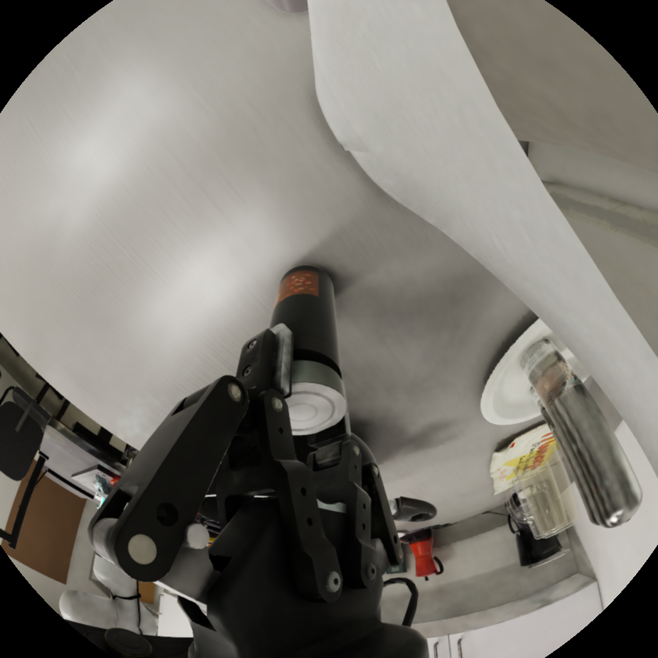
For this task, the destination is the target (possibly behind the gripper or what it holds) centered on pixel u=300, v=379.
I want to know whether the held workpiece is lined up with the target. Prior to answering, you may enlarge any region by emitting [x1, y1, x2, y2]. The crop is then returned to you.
[230, 320, 380, 470]
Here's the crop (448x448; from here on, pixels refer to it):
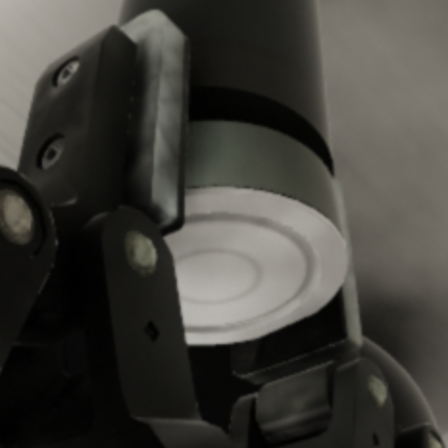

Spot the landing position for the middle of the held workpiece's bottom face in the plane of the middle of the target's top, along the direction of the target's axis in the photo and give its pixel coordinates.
x=209, y=178

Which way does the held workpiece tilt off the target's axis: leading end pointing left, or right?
left

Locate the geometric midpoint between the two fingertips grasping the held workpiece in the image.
x=212, y=115

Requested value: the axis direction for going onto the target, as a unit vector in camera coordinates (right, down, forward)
[-0.03, -0.61, 0.79]

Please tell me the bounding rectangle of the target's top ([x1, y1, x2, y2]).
[88, 86, 333, 251]

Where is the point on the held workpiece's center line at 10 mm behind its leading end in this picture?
x=211, y=262

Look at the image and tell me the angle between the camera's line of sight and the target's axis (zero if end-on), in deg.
48°

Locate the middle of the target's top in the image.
x=210, y=177

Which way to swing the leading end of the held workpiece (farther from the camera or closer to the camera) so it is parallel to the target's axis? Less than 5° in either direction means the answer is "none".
none

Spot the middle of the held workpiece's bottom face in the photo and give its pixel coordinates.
x=207, y=210

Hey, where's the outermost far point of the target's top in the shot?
x=206, y=251

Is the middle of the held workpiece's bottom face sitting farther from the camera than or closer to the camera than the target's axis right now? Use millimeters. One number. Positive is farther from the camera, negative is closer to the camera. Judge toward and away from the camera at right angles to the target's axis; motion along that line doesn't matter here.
0
